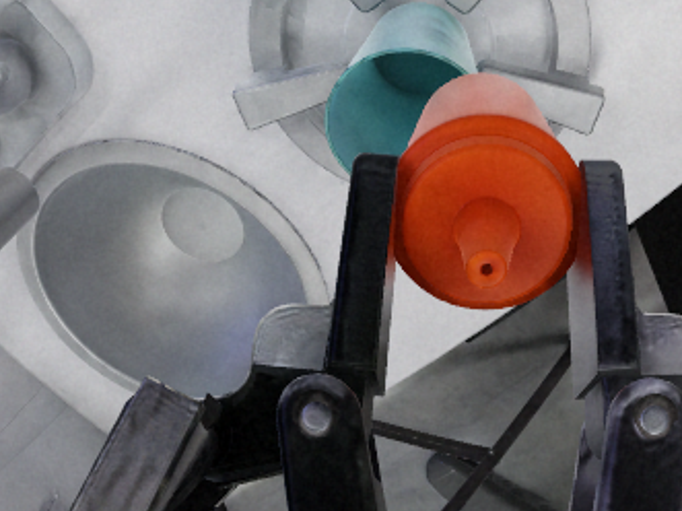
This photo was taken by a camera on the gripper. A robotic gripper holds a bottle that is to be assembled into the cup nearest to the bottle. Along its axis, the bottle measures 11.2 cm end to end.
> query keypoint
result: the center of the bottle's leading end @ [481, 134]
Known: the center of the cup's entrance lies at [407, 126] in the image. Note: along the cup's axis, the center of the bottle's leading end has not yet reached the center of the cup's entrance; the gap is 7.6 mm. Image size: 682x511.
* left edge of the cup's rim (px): [328, 120]
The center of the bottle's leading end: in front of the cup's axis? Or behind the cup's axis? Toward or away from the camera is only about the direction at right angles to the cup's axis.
in front
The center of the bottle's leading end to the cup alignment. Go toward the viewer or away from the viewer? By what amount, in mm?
away, 2.7 mm
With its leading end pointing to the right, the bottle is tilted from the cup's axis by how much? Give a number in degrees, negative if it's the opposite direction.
2
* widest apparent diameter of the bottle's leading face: 125 px
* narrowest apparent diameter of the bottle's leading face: 122 px
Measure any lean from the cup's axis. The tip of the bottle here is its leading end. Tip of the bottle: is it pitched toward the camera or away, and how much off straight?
Away, 17°
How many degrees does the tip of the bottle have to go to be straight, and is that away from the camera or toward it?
17°, toward the camera
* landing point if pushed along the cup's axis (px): [480, 123]
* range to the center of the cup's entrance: 22.3 cm
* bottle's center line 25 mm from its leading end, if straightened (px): [483, 178]
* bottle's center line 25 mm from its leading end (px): [482, 151]
